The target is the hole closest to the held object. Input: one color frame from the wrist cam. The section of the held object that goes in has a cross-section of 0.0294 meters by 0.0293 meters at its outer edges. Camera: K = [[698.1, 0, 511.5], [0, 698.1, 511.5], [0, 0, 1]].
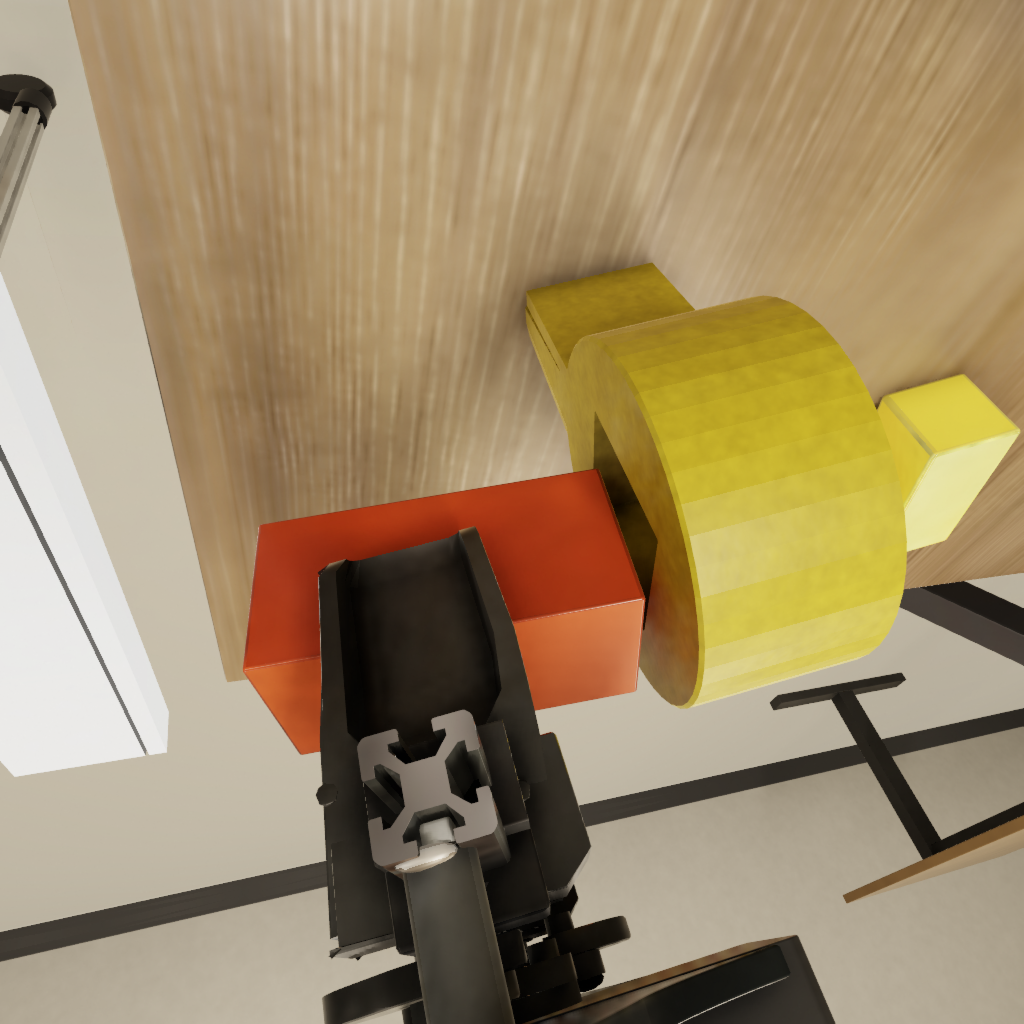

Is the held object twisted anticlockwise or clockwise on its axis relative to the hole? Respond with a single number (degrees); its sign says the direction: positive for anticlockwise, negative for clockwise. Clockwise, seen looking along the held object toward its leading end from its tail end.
5

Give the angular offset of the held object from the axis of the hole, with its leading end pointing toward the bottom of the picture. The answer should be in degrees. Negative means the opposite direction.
5

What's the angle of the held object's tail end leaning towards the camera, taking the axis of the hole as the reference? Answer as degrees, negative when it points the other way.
-2

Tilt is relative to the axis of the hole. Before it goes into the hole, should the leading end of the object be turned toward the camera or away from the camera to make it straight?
away

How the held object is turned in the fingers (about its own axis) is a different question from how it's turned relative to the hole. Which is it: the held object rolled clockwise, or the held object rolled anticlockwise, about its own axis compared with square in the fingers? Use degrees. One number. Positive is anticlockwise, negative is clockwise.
10

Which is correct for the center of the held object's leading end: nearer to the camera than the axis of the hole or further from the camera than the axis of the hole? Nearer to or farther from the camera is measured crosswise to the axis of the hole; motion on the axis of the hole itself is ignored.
nearer

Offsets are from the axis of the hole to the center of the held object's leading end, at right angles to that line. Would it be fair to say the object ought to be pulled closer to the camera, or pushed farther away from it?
pushed

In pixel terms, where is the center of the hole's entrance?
(619, 523)

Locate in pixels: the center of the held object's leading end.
(618, 580)

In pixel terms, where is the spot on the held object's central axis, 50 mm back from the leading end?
(338, 630)

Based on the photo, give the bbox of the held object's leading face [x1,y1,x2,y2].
[598, 465, 646, 693]

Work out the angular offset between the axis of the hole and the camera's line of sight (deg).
76 deg

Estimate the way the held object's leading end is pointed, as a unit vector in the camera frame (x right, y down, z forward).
[0.98, -0.17, 0.05]

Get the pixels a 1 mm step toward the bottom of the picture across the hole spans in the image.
5.5

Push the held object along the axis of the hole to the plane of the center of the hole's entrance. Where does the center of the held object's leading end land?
(636, 575)
